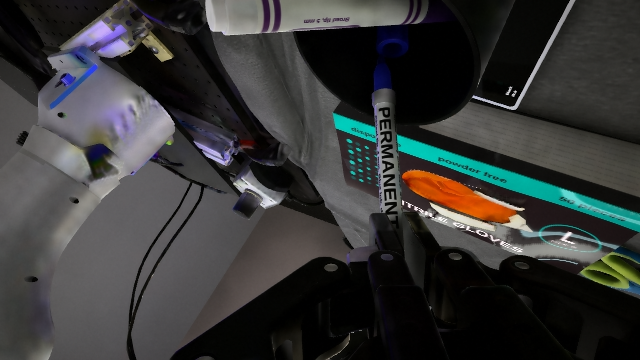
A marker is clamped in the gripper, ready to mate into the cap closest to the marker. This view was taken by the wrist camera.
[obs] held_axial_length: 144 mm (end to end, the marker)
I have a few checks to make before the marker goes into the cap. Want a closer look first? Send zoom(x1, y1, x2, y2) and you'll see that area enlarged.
zoom(320, 20, 420, 120)
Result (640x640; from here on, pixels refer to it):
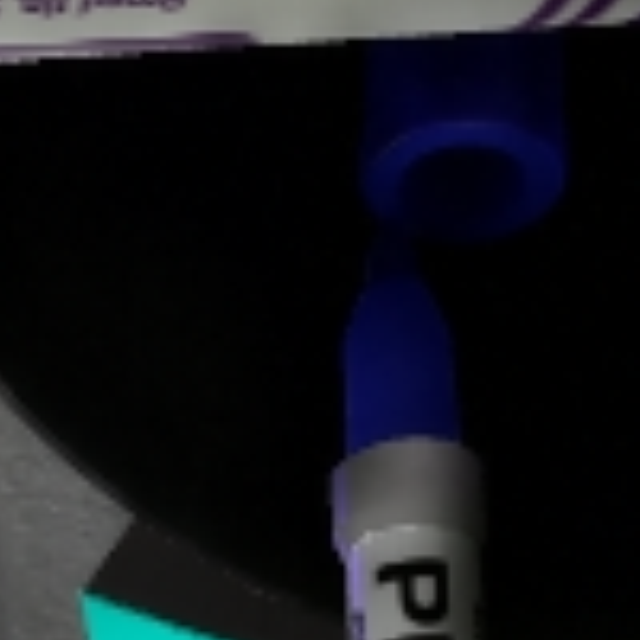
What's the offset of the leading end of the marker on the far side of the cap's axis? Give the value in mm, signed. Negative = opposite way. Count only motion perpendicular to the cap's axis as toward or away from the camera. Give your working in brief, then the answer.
Leading end at (388, 223), cap at (462, 185)
Gap along the axis ≈ 1.7 mm
Pushed straight in, it lands at (388, 204)
Its miss has a component of 15.6 px away from the camera
Scale that way ≈ 7.76 px/mm
Offset = 15.6 / 7.76 = 2.0 mm
Answer: 2.0
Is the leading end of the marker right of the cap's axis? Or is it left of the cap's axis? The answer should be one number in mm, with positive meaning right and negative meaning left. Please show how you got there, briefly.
Leading end at (388, 223), cap at (462, 185)
Gap along the axis ≈ 1.7 mm
Pushed straight in, it lands at (388, 204)
Its miss has a component of 73.5 px left
Scale that way ≈ 12.81 px/mm
Offset = 73.5 / 12.81 = 5.7 mm
Answer: -5.7
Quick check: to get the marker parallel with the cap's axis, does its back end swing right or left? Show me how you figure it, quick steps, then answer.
Leading end at (388, 223)
30 mm back along its center line: (411, 559)
If it were straight, that would be at (382, 561)
The difference has a component of 29.7 px right
At about 13.33 px/mm, that's 29.7 / 13.33 = 2.2 mm
Its back end leans asin(2.2 / 30) = 4° that way, so its leading end points left
Answer: Left
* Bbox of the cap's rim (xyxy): [401, 147, 523, 222]
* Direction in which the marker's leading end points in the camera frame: [-0.01, -0.95, 0.31]
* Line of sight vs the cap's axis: 54°
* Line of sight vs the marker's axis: 55°
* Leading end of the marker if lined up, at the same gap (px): (462, 204)
